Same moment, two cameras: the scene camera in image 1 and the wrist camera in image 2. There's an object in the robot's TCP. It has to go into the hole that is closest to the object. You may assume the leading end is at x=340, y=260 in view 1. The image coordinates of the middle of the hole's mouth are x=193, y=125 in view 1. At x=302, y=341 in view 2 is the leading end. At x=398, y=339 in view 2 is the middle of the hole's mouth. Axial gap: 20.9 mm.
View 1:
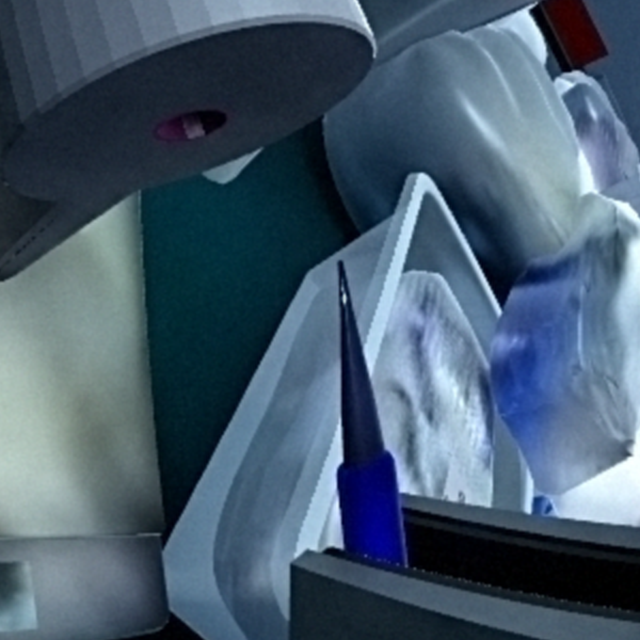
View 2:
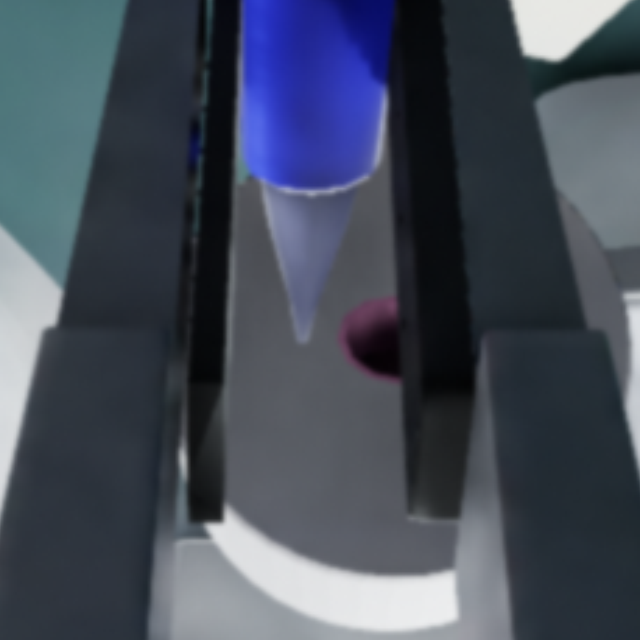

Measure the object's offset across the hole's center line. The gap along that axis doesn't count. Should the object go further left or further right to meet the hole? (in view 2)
right
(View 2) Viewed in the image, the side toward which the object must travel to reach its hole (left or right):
Right
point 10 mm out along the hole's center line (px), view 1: x=220, y=202
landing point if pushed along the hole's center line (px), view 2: x=303, y=409
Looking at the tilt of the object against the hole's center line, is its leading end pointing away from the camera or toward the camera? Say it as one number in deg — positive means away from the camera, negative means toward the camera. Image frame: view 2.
-15
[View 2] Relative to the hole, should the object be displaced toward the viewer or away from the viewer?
Away from the viewer
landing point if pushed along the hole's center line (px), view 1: x=280, y=104
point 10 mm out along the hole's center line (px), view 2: x=402, y=306
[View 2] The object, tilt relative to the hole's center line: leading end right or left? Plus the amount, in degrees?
left, 1 deg
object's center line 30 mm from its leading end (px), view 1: x=369, y=493
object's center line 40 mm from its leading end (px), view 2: x=317, y=43
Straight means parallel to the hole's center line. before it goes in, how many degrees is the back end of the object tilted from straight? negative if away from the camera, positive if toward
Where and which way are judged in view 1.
-6°
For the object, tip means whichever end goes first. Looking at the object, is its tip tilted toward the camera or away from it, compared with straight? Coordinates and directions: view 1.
toward
